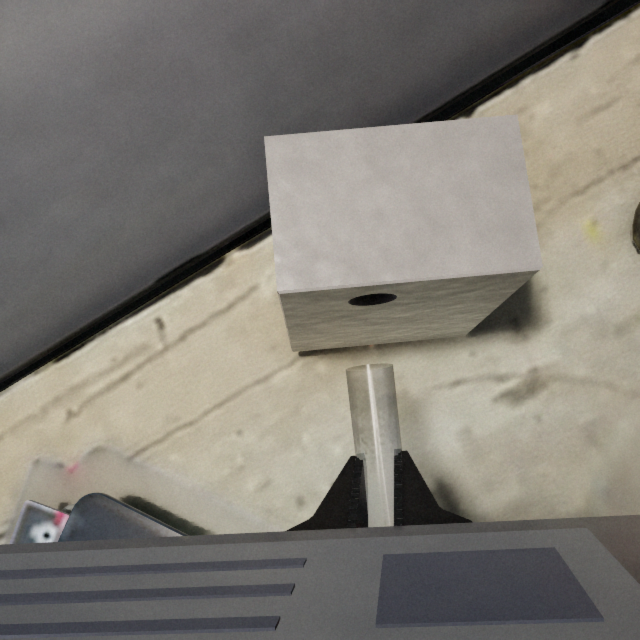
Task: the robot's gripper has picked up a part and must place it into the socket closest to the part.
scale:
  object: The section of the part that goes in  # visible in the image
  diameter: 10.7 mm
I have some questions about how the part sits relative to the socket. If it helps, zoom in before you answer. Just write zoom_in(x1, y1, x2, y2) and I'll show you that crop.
zoom_in(180, 260, 560, 640)
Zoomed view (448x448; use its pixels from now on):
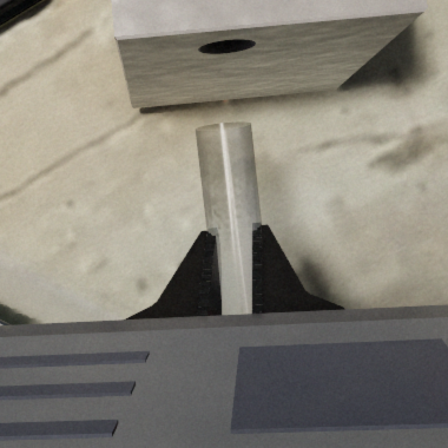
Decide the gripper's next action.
Move the part 2 mm to the right and 2 mm away from the viewer. Then push it straight in.
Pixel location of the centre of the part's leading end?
[223, 126]
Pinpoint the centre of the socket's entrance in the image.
[227, 46]
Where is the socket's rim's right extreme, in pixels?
[256, 43]
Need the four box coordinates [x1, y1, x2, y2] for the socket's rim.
[198, 39, 255, 53]
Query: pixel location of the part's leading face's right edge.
[251, 123]
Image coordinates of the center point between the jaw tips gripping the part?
[236, 233]
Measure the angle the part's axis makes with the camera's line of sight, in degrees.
83°
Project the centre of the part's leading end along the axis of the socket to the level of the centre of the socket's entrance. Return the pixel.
[214, 46]
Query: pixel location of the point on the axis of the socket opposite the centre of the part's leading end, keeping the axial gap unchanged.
[236, 126]
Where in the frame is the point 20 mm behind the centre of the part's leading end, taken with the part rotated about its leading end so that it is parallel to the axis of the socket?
[234, 232]
